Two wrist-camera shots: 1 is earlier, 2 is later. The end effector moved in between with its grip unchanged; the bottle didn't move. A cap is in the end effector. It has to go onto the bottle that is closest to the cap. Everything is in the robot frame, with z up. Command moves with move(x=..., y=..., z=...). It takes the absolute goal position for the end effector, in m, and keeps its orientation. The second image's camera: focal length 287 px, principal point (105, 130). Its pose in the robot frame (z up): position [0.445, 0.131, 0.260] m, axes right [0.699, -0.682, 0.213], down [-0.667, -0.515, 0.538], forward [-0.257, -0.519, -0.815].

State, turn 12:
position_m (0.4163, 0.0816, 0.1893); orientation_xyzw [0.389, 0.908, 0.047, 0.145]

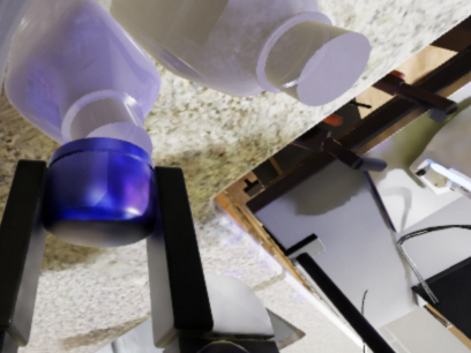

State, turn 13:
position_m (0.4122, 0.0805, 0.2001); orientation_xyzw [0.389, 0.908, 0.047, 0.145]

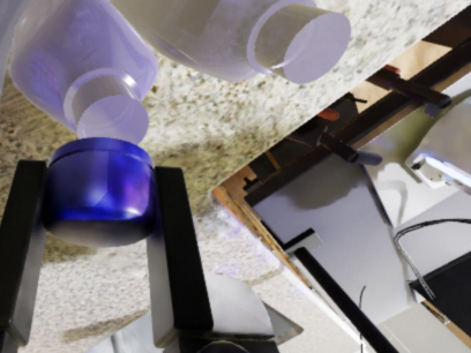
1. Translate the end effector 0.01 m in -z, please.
move(x=0.4122, y=0.0805, z=0.1901)
